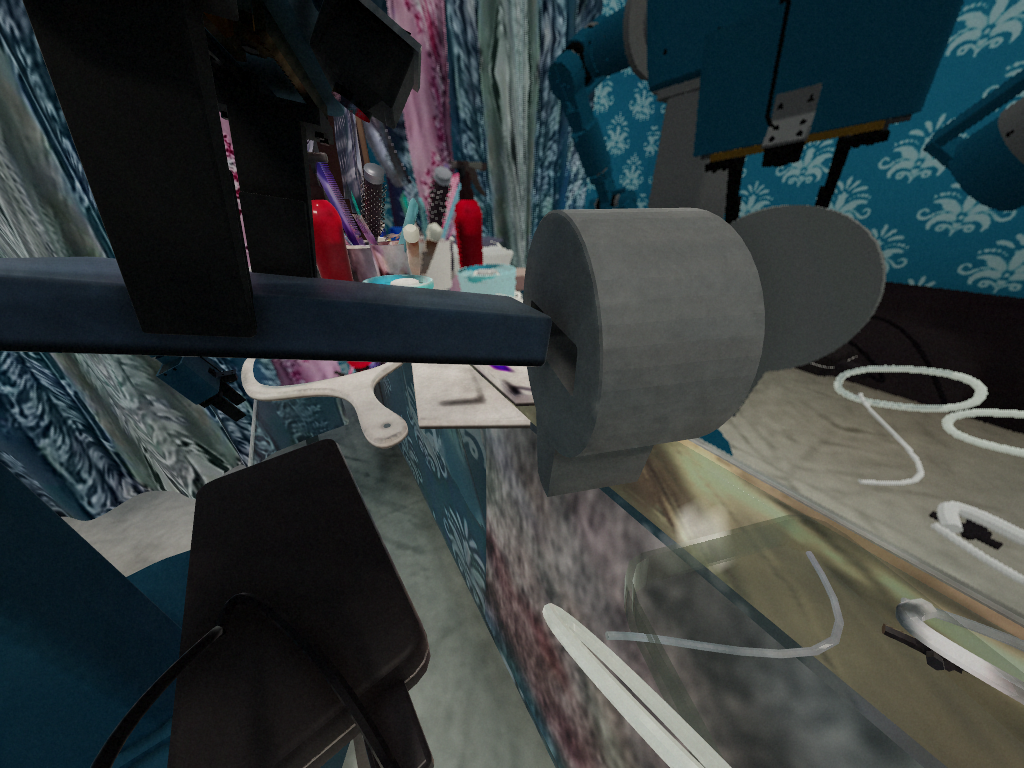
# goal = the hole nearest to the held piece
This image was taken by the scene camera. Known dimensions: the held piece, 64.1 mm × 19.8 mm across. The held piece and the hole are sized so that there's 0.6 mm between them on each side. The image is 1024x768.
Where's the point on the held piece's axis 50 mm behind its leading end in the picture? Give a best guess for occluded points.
(416,318)
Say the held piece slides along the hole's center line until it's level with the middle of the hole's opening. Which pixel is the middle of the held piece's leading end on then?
(542,325)
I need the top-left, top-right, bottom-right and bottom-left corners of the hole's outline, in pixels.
(531,299), (577,347), (572,398), (530,337)
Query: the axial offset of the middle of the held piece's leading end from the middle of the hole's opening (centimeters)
0.7 cm
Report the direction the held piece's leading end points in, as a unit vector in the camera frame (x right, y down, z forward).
[0.96, 0.01, 0.29]
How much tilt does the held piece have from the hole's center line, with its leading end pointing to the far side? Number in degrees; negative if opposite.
6
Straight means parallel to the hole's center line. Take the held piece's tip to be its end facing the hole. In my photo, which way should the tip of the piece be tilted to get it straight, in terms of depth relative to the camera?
Toward the camera
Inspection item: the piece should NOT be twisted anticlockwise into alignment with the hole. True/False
True
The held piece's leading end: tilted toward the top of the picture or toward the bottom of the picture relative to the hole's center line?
down
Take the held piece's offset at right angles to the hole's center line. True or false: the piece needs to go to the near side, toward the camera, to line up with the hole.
True
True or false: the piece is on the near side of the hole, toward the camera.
False
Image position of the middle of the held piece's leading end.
(527,326)
